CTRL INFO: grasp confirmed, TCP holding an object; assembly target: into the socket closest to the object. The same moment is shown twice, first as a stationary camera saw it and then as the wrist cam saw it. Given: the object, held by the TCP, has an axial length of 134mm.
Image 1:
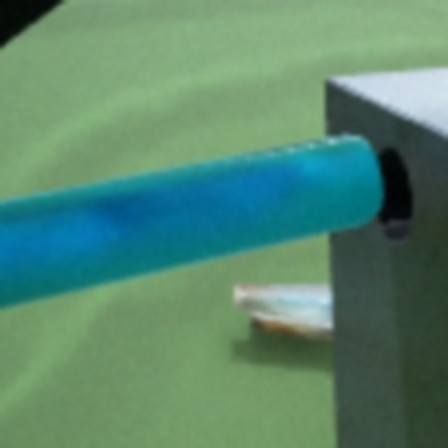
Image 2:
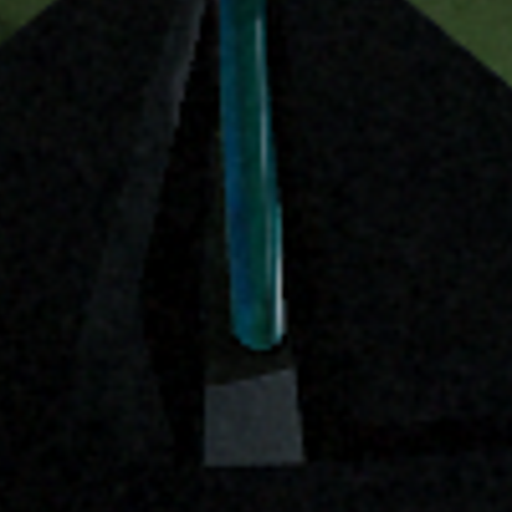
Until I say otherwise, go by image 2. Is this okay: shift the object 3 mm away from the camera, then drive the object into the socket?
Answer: Not yet. Tilt the object's tail end 5.4° toward the camera, pivoting on its leading end. Then make that move, and slide it straight in.
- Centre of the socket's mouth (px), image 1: [392, 196]
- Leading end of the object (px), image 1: [369, 176]
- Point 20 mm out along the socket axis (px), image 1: [167, 229]
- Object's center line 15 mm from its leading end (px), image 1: [197, 213]
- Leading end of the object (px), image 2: [258, 334]
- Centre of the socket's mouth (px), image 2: [260, 334]
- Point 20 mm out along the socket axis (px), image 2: [254, 226]
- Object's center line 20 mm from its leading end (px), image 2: [252, 214]
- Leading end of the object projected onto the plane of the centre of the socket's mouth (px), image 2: [259, 347]
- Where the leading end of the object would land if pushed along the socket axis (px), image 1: [397, 173]
